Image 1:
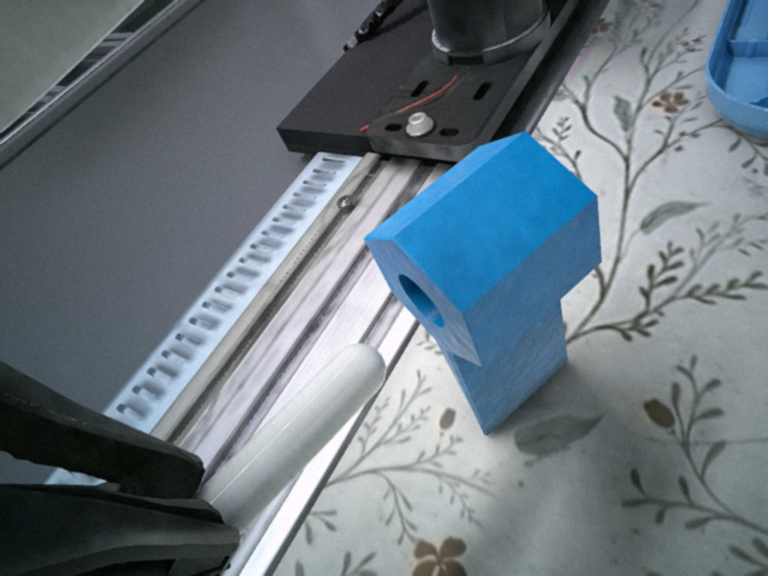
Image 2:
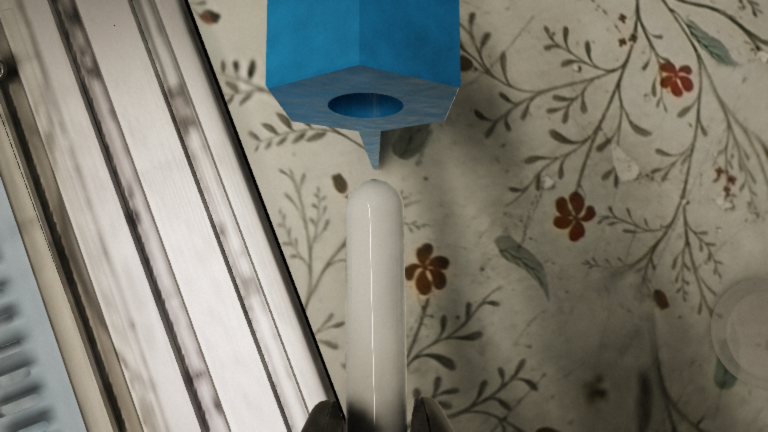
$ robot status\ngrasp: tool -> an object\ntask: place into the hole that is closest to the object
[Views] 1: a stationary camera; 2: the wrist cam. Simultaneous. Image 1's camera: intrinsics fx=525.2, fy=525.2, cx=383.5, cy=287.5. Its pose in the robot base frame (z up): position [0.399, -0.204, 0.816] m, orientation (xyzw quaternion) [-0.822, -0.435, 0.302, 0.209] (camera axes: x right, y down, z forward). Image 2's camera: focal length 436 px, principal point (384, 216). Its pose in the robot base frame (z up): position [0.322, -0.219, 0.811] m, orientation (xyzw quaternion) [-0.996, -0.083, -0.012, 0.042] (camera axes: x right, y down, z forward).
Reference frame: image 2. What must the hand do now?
Tilt the object's tail end 7.6 deg toward the camera, pivoting on its leading end. Move the object 0.2 cm left and 0.2 cm toward the camera. Then push it straight in.
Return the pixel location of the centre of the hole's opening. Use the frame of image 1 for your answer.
(420, 300)
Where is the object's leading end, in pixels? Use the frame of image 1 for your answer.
(378, 351)
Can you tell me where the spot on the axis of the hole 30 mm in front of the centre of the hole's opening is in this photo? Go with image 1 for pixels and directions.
(328, 379)
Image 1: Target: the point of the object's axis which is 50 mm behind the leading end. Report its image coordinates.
(229, 502)
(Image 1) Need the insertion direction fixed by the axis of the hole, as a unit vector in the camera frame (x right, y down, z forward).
[0.76, -0.62, 0.19]
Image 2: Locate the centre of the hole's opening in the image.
(365, 106)
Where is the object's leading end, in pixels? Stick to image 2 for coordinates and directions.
(374, 178)
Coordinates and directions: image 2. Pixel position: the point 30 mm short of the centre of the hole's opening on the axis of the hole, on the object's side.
(365, 238)
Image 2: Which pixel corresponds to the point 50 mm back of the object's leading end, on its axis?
(376, 393)
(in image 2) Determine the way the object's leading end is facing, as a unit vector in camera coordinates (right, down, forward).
[-0.01, -1.00, -0.05]
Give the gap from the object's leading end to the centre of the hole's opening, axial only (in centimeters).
1.6 cm
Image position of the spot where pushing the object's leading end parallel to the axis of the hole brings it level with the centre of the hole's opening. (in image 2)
(374, 108)
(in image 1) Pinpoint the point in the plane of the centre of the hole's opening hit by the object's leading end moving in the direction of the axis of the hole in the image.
(427, 308)
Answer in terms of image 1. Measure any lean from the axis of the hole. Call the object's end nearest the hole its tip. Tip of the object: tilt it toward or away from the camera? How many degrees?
Away, 5.8°
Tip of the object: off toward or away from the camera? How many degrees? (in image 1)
Toward, 5.8°
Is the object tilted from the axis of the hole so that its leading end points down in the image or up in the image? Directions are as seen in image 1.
Up
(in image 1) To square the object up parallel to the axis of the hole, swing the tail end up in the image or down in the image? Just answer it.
Up
